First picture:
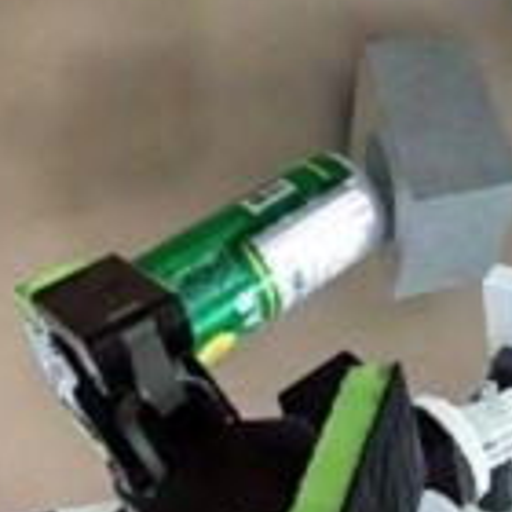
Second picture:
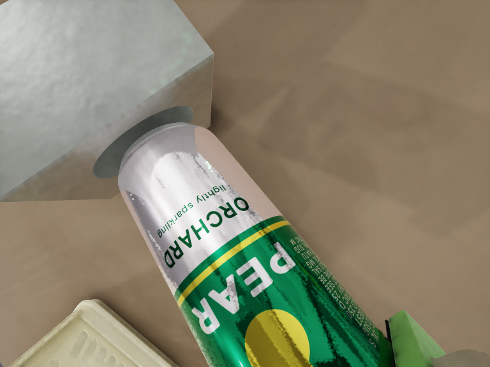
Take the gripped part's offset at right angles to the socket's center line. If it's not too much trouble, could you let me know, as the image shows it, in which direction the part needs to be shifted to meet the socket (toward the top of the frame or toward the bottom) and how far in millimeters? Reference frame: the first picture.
Toward the top of the frame, 1.9 mm
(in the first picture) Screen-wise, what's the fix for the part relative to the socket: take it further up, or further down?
Take it further up on the screen.
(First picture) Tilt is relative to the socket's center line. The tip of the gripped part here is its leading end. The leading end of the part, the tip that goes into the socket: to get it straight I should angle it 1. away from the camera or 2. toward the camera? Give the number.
2
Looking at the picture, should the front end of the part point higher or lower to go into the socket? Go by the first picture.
lower
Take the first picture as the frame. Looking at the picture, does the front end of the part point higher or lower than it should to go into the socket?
higher
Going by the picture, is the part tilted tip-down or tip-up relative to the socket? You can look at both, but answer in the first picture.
tip-up
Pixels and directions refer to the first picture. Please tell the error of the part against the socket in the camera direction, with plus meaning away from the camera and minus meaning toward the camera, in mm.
+2.0 mm
